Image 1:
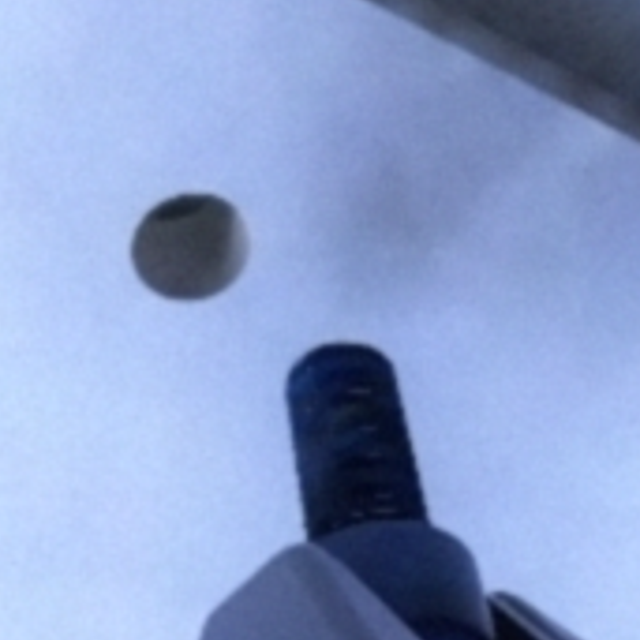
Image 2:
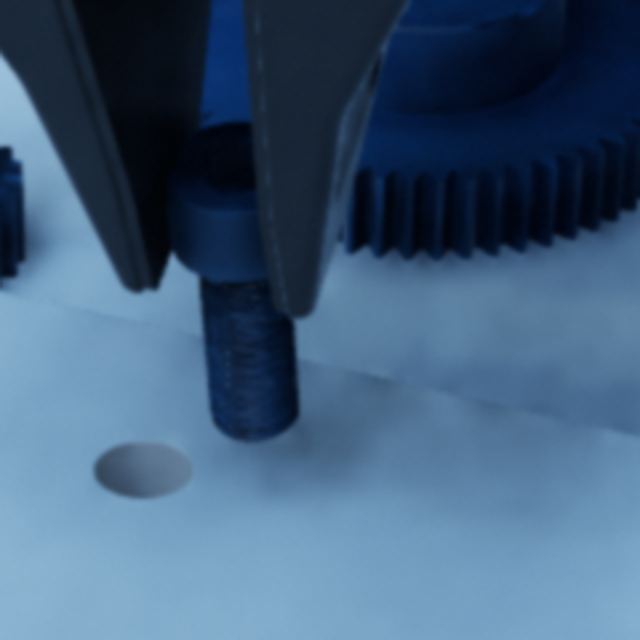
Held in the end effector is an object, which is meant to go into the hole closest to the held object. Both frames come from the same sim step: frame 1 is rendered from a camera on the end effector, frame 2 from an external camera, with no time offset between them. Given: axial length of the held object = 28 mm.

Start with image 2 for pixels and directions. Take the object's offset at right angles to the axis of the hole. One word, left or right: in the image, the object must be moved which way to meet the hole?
left

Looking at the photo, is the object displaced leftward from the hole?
No

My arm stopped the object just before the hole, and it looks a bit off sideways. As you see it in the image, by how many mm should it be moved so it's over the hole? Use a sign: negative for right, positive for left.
+10.1 mm

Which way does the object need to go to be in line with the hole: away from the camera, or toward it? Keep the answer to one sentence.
It needs to go away from the camera.

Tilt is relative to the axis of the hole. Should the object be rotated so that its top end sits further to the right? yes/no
yes

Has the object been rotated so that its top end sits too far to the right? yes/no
no

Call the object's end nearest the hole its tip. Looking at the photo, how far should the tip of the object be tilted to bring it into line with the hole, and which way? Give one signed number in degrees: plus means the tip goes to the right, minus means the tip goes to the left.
-3.9°

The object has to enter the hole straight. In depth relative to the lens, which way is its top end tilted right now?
Toward the lens
